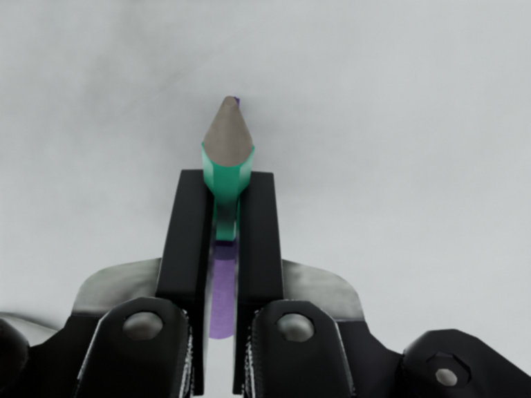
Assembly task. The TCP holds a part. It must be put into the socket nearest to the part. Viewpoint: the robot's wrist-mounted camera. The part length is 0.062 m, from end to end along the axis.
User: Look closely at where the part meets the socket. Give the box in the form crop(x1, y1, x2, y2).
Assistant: crop(140, 120, 320, 300)
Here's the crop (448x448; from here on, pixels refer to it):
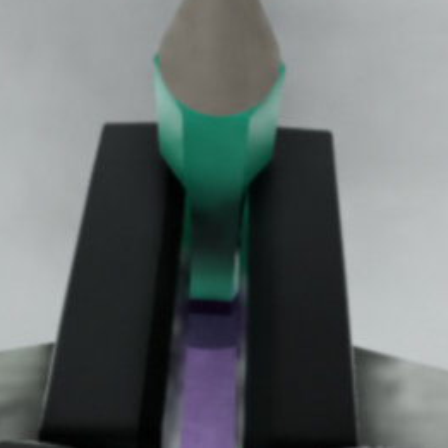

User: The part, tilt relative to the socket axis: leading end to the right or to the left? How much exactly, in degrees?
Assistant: 0°

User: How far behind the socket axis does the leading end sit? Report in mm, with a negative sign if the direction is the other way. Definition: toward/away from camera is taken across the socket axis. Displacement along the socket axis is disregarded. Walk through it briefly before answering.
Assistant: Leading end at (211, 264), socket at (209, 279)
Gap along the axis ≈ 1.8 mm
Pushed straight in, it lands at (210, 274)
Its miss has a component of 4.4 px away from the viewer
Scale that way ≈ 8.65 px/mm
Offset = 4.4 / 8.65 = 0.5 mm
So: 0.5

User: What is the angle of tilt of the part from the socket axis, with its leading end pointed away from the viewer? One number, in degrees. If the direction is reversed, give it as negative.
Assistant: 19

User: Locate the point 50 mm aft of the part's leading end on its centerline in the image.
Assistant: (220, 46)

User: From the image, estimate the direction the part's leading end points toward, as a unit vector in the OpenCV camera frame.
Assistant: [-0.08, 0.31, 0.95]
